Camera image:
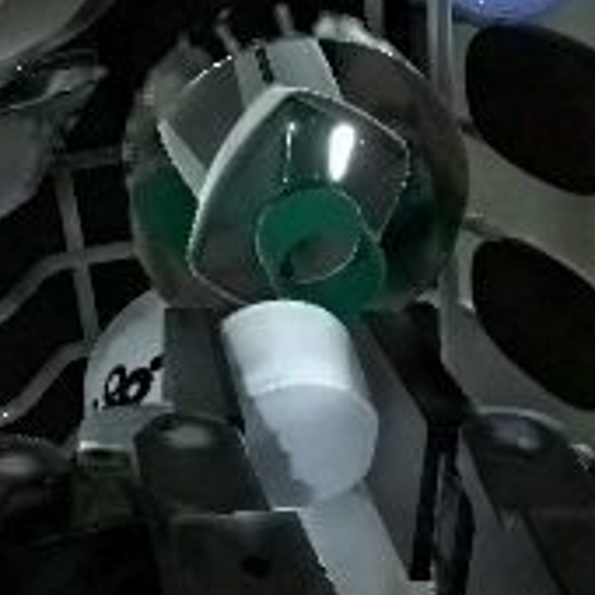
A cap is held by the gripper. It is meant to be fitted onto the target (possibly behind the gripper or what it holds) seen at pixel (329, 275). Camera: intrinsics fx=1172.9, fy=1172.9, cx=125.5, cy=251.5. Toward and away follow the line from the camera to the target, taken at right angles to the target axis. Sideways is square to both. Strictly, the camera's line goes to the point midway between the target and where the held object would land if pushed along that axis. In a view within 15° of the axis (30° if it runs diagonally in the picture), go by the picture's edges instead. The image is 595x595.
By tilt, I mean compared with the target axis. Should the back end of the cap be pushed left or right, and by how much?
Right, 3°

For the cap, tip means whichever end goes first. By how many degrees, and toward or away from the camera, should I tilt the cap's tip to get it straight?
6 degrees, away from the camera.

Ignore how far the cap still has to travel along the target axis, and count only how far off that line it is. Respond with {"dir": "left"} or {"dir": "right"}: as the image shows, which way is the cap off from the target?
{"dir": "left"}

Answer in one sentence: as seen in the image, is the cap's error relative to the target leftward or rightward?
Its error is leftward.

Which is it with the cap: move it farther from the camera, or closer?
Move it farther from the camera, 9.6 mm.
